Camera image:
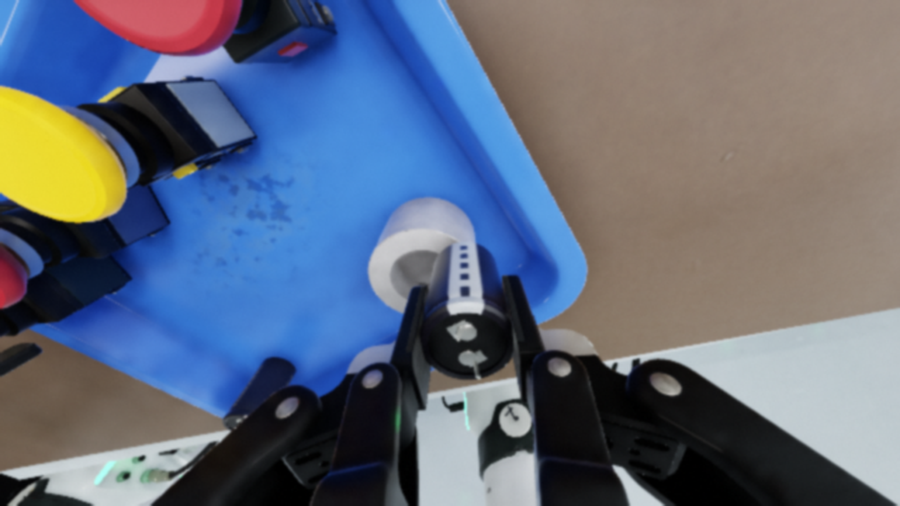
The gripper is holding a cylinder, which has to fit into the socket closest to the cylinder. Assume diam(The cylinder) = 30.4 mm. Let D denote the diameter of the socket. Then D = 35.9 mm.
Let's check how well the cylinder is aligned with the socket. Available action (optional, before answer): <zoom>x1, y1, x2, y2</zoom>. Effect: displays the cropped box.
<zoom>320, 180, 590, 450</zoom>
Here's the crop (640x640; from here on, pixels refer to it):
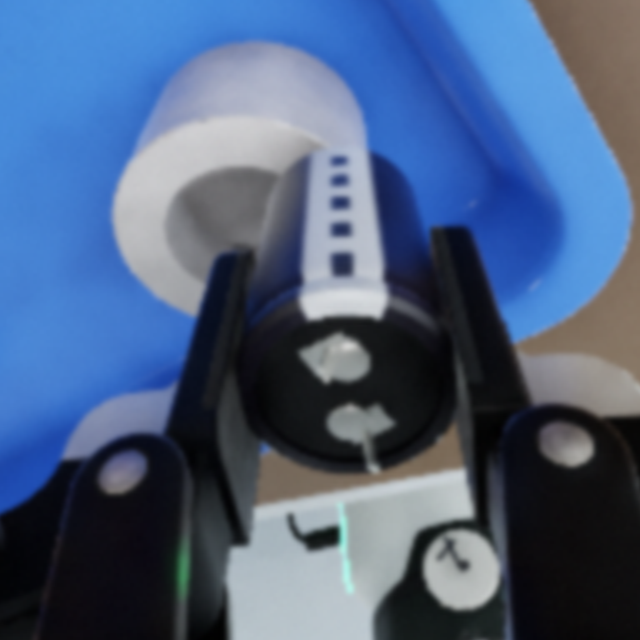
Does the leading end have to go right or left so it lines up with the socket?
Left
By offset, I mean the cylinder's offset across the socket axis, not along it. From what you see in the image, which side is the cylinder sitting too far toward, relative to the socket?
The right
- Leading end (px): [342, 214]
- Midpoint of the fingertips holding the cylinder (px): [347, 286]
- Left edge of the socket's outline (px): [164, 229]
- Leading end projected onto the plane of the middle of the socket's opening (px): [341, 192]
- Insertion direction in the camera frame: [0.02, -0.53, 0.84]
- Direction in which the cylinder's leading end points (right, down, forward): [0.04, -0.39, 0.92]
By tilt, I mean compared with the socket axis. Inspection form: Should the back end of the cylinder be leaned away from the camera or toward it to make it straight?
The back end should be leaned 9° away from the camera.
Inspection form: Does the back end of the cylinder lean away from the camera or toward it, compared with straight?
The back end leans 9° toward the camera.
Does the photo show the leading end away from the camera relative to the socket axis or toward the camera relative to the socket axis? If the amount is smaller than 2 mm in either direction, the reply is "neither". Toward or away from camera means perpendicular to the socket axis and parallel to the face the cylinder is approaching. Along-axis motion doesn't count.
Toward
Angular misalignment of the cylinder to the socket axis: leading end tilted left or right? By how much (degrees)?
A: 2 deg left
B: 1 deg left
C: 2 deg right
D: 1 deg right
C
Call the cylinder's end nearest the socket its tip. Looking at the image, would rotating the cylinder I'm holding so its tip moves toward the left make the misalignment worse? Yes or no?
No
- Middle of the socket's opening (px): [244, 234]
